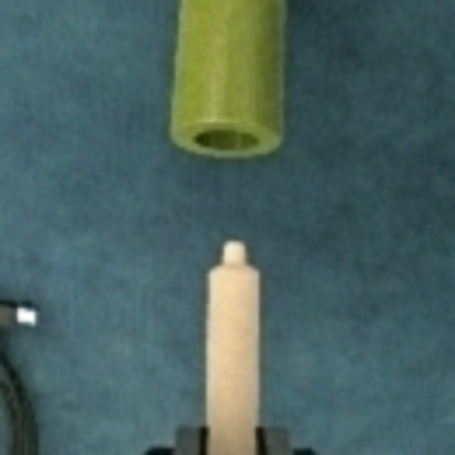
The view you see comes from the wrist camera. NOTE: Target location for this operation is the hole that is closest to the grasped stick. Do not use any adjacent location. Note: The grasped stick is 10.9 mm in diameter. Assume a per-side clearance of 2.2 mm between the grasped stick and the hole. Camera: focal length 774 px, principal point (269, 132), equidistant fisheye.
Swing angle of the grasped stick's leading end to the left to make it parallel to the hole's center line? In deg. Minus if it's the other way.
-1
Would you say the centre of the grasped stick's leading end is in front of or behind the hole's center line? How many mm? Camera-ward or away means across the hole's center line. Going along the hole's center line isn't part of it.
Unclear from this view: somewhere between 15.0 mm in front and 3.0 mm in front. I'd look again from closer, or from another side.
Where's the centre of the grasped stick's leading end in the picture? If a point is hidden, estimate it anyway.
(235, 242)
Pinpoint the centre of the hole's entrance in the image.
(226, 140)
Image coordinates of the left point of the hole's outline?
(193, 139)
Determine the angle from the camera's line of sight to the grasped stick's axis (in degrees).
80 degrees
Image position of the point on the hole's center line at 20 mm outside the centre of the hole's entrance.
(222, 222)
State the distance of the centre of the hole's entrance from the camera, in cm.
18.4 cm
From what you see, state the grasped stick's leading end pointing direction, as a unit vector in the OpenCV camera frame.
[0.01, -0.95, 0.32]
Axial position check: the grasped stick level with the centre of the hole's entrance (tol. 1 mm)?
no
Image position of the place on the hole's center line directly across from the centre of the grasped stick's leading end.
(221, 246)
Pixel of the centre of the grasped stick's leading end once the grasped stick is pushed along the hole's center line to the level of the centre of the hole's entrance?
(239, 133)
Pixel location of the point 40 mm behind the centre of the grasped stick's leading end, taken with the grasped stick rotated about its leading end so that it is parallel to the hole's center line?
(228, 423)
